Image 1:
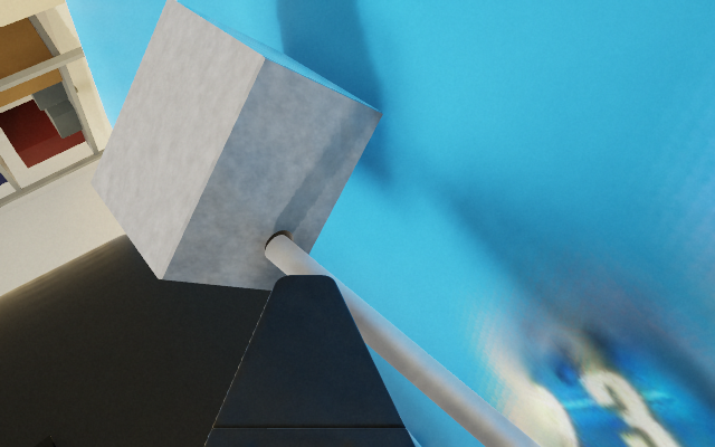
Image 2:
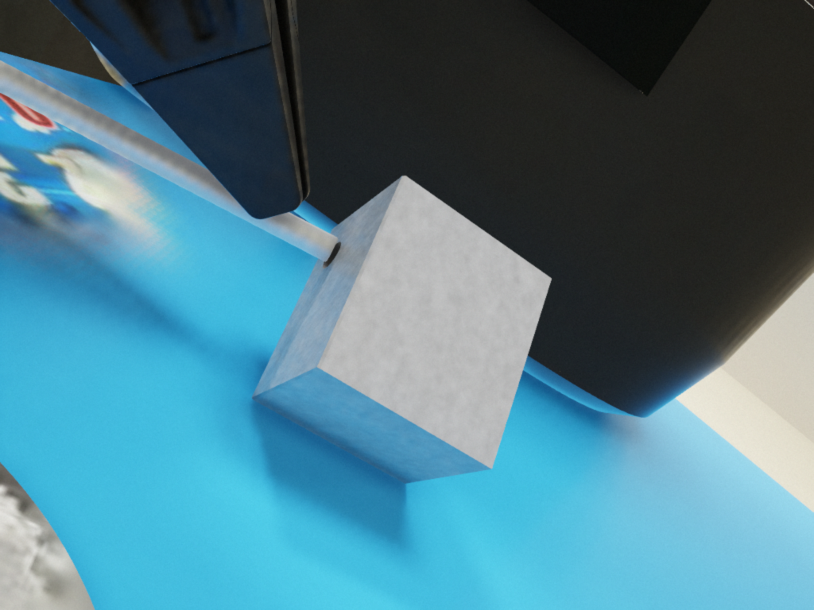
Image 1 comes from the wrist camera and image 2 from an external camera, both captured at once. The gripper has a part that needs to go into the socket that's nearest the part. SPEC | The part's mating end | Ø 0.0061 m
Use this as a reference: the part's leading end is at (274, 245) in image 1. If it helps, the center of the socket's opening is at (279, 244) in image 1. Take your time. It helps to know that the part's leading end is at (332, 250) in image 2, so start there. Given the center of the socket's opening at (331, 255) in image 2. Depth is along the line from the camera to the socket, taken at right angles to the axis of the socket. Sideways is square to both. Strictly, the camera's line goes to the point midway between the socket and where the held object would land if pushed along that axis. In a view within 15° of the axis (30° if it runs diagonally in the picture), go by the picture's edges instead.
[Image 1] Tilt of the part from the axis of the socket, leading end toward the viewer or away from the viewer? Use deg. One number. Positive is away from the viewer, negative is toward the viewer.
-13
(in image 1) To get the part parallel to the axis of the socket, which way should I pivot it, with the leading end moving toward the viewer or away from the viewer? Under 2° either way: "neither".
Away
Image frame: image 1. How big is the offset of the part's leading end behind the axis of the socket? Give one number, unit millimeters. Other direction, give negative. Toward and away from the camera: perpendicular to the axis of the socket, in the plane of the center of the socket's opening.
-2
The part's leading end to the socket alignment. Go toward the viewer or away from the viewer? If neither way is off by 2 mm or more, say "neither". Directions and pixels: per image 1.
neither
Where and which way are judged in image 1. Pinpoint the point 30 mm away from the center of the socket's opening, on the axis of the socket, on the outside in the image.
(364, 328)
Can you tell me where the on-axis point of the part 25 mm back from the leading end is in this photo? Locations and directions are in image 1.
(360, 317)
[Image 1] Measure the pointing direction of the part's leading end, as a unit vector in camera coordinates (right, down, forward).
[-0.72, -0.55, 0.43]
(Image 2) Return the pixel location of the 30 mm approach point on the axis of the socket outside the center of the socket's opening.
(213, 179)
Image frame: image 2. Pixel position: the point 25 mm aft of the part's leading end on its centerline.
(229, 196)
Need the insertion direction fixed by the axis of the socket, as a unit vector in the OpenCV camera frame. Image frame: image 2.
[0.79, 0.51, 0.33]
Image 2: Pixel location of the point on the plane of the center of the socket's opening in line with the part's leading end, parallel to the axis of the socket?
(335, 252)
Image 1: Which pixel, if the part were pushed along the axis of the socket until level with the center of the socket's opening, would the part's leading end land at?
(272, 243)
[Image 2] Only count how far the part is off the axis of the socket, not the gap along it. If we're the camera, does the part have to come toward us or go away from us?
away from us
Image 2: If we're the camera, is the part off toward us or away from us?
toward us
